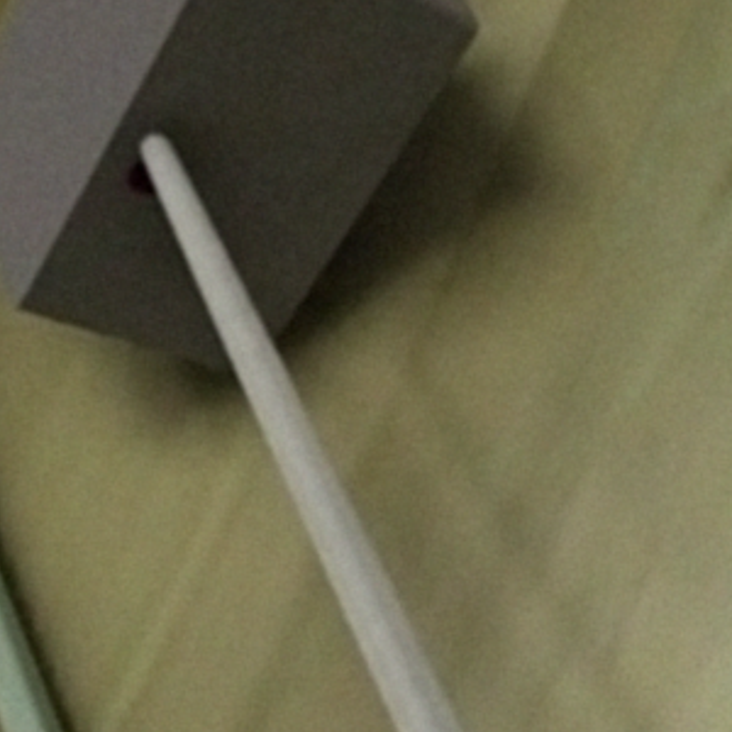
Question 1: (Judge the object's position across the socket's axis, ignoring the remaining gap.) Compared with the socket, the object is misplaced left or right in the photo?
Right
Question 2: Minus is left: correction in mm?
-2.5 mm
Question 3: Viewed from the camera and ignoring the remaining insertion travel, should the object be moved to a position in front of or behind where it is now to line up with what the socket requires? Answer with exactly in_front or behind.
behind
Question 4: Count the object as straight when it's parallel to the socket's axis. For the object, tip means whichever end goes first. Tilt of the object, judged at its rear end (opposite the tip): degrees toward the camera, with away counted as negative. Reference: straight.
9.7°
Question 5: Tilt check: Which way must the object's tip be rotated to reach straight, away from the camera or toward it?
The tip must be rotated 9.7° toward the camera.
